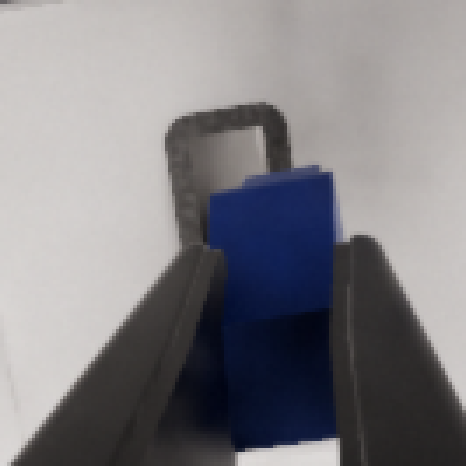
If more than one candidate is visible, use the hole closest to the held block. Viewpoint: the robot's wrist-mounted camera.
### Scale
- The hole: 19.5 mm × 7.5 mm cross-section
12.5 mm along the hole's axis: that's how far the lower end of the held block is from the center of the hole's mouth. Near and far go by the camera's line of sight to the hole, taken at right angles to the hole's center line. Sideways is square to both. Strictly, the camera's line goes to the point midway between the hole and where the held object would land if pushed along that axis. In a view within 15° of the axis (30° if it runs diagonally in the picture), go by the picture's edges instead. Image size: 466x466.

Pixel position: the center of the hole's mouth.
x=239, y=229
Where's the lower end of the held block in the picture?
x=300, y=270
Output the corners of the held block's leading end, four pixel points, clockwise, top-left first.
x=243, y=177, x=320, y=163, x=356, y=360, x=283, y=371
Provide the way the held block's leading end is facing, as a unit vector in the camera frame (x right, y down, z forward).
[0.16, -0.35, 0.92]
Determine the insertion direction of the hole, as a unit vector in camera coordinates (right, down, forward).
[-0.02, -0.33, 0.95]
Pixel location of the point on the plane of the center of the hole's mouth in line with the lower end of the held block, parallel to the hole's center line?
x=283, y=235
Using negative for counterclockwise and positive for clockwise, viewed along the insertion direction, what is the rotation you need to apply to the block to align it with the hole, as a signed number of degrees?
+3.7°
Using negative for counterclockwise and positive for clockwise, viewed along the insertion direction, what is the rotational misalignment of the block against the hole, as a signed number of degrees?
-3.7°
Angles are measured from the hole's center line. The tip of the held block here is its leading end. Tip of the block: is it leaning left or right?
Right.
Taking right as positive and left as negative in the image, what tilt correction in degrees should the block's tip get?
-10.0°
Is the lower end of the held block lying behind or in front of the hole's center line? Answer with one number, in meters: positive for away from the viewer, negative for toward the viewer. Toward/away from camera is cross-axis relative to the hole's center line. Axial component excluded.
0.002
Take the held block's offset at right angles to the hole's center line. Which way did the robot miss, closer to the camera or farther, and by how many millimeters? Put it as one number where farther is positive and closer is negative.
+2 mm
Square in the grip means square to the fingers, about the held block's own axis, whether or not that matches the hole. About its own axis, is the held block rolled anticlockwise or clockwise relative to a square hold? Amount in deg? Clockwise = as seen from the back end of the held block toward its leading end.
7.4° anticlockwise
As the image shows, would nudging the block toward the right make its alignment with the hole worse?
Yes
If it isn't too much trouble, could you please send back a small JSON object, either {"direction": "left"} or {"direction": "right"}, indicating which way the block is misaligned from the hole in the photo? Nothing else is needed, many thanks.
{"direction": "right"}
